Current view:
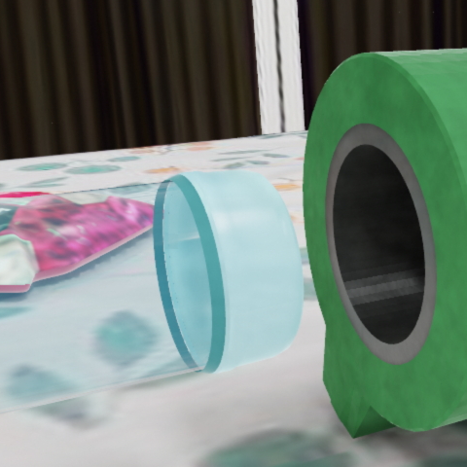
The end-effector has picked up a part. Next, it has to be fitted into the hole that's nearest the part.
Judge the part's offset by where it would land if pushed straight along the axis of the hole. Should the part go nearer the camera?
No
